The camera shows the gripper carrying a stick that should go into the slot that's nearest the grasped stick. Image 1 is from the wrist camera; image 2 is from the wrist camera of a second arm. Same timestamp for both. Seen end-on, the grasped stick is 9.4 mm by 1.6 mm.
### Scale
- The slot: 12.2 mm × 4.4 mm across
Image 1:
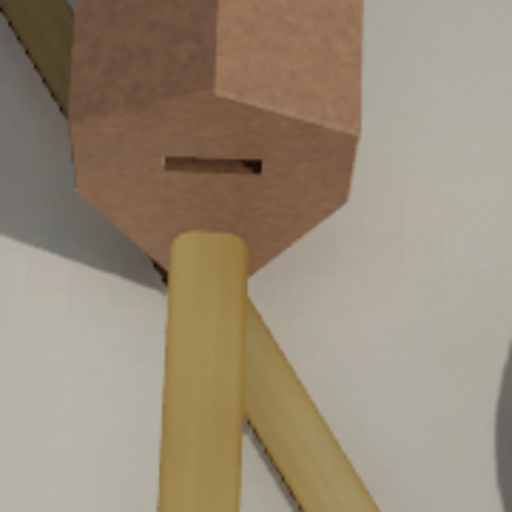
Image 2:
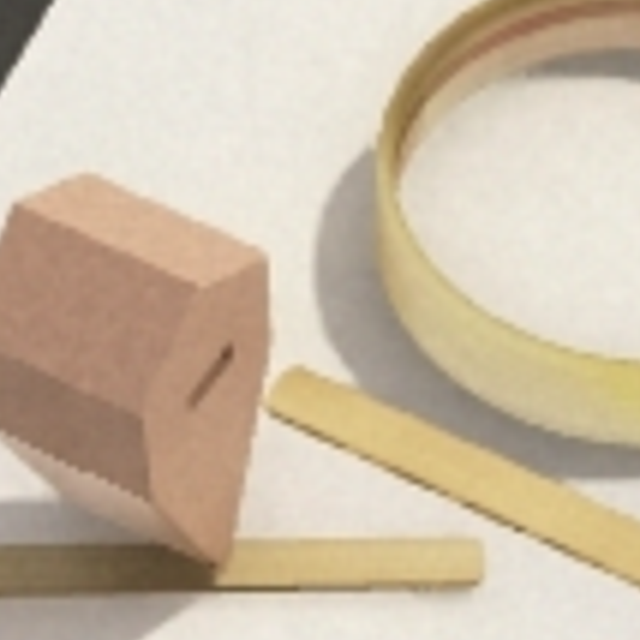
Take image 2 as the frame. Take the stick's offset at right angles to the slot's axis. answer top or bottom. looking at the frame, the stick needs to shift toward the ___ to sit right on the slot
bottom
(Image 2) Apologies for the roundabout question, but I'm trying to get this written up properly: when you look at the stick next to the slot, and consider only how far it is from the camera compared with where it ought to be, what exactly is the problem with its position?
It's too close to the camera
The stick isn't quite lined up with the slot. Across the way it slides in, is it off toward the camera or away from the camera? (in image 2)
toward
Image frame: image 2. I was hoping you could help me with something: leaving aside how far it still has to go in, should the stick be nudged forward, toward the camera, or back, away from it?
back
